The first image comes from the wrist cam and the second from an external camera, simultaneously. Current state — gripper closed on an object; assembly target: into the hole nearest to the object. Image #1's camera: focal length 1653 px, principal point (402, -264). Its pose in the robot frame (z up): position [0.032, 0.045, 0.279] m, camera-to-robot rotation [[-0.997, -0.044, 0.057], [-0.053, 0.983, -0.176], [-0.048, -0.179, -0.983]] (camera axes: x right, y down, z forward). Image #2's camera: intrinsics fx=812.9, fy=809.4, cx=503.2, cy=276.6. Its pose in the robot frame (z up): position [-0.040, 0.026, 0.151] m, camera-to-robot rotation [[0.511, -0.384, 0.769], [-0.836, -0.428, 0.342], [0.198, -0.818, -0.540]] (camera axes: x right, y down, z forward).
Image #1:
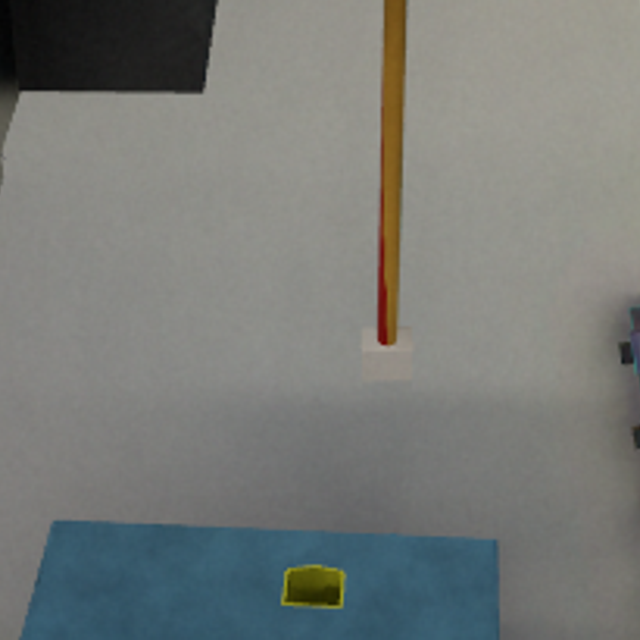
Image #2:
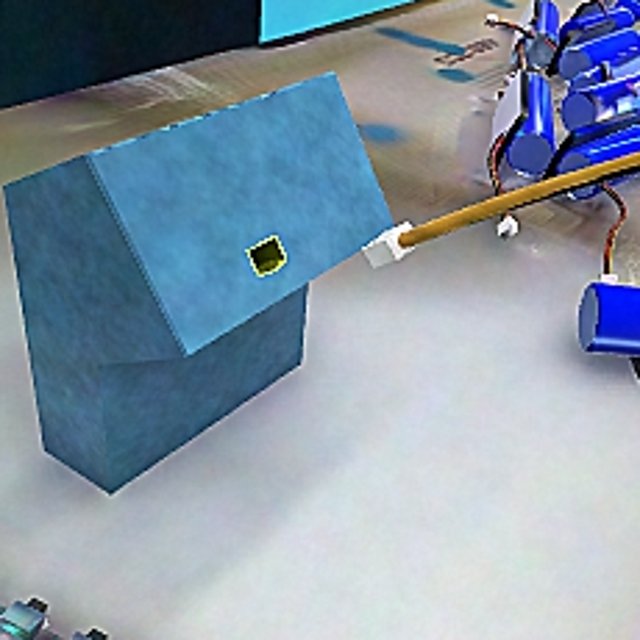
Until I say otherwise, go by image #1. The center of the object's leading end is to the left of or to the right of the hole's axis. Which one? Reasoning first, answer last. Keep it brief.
Leading end at (386, 367), hole at (314, 585)
Gap along the axis ≈ 34.4 mm
Pushed straight in, it lands at (382, 588)
Its miss has a component of 68.7 px right
Scale that way ≈ 8.41 px/mm
Offset = 68.7 / 8.41 = 8.2 mm
Answer: right

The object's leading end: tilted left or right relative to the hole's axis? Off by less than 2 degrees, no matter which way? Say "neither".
neither

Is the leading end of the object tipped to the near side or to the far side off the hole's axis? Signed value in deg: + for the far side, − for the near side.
13

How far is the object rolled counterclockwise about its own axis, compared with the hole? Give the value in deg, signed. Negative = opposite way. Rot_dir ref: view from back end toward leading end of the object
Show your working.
Across its leading end, its midline runs from (361, 368) to (411, 367)
Matched to the hole, that would run from (361, 366) to (411, 368)
So it's rolled about 5° counterclockwise
Answer: 5
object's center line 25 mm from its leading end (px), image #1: (390, 227)
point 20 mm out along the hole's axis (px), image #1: (313, 461)
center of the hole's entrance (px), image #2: (268, 257)
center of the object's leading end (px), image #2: (380, 251)
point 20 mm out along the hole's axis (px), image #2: (346, 242)
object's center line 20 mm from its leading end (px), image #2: (475, 199)
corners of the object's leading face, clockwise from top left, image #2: (361, 250), (384, 232), (398, 252), (375, 270)
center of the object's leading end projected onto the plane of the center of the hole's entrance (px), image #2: (232, 276)

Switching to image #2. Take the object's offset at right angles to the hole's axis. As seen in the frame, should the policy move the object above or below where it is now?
Above

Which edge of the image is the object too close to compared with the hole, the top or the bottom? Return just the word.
bottom

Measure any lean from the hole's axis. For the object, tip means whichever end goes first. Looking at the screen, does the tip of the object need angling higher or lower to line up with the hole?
Higher

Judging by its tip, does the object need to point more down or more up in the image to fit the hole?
up

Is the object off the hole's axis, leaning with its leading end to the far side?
yes

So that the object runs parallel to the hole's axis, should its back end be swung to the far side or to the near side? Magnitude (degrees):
far side, 4 degrees

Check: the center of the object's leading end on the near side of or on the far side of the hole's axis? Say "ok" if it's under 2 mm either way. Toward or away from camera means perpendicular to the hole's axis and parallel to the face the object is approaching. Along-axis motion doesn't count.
near side

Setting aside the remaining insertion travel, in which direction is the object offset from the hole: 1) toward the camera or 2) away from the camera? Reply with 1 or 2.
1
